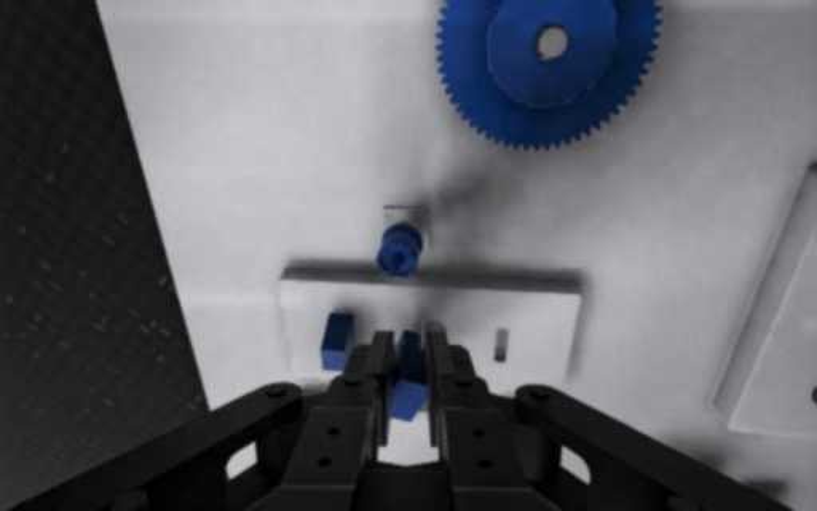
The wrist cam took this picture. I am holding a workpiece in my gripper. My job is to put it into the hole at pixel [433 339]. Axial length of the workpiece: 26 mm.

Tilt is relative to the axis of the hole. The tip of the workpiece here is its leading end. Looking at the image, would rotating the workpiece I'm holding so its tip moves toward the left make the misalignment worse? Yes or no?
Yes
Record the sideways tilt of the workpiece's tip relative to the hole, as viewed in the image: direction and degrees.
Left, 6°
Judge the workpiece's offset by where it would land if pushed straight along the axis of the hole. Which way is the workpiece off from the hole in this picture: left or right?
left
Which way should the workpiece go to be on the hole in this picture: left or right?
right
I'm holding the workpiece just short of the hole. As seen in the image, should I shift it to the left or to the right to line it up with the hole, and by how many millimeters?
To the right, 10.5 mm
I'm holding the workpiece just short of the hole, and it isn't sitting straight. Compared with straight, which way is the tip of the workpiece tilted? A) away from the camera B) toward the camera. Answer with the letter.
B
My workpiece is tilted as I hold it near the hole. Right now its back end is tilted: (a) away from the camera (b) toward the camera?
a
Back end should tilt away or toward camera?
toward
